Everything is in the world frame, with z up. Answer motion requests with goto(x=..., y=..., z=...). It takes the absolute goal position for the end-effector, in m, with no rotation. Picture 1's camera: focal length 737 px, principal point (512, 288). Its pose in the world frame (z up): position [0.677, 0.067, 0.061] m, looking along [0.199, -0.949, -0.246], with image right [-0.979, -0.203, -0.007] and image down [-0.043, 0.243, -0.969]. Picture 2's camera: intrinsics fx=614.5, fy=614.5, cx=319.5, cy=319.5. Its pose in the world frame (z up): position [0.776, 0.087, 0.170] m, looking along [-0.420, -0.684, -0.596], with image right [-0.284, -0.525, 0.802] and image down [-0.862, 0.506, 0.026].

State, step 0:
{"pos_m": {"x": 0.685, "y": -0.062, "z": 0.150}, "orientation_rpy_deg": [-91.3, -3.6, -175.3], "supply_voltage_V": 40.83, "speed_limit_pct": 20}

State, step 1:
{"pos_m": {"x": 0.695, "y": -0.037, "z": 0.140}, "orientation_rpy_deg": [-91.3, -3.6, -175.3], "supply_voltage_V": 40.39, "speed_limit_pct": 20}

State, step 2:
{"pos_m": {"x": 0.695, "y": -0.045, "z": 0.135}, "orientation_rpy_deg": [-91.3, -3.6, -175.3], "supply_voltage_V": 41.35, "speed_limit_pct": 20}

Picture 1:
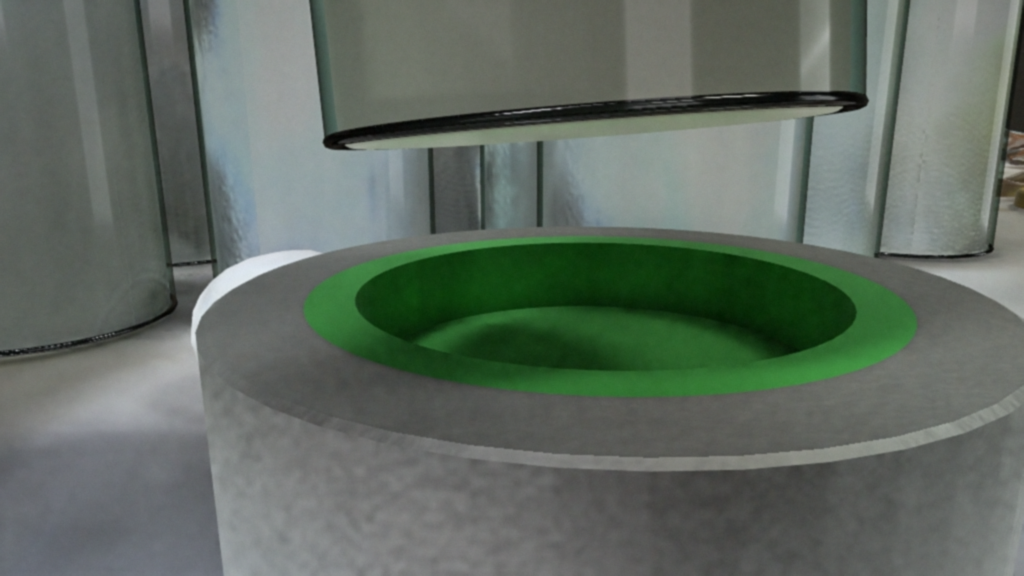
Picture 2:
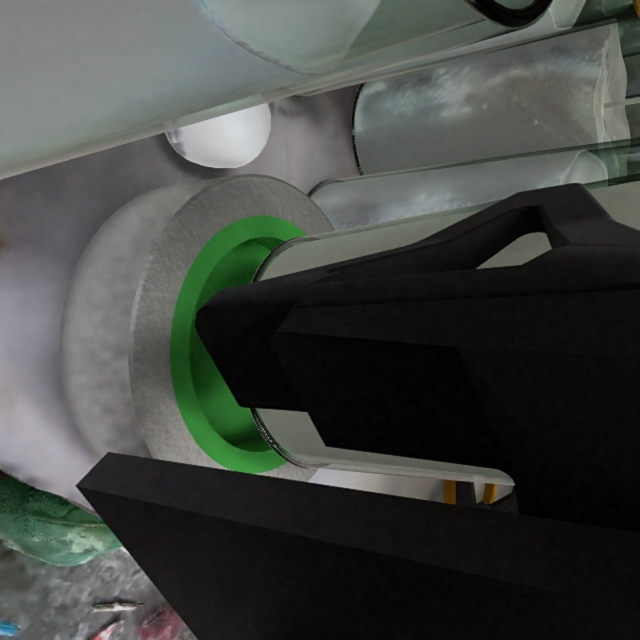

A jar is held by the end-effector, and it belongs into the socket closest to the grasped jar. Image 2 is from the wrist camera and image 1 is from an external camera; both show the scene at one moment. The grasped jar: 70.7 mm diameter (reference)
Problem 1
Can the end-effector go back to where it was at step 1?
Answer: goto(x=0.695, y=-0.037, z=0.140)
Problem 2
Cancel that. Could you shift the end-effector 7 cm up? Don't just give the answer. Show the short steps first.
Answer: Now at {"x": 0.695, "y": -0.045, "z": 0.135}
Move by {"x": 0.000, "y": 0.000, "z": 0.070}
x: 0.695 + 0.000 = 0.695
y: -0.045 + 0.000 = -0.045
z: 0.135 + 0.070 = 0.205
=> goto(x=0.695, y=-0.045, z=0.205)
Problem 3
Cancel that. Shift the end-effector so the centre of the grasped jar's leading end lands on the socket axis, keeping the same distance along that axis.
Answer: goto(x=0.693, y=-0.050, z=0.135)
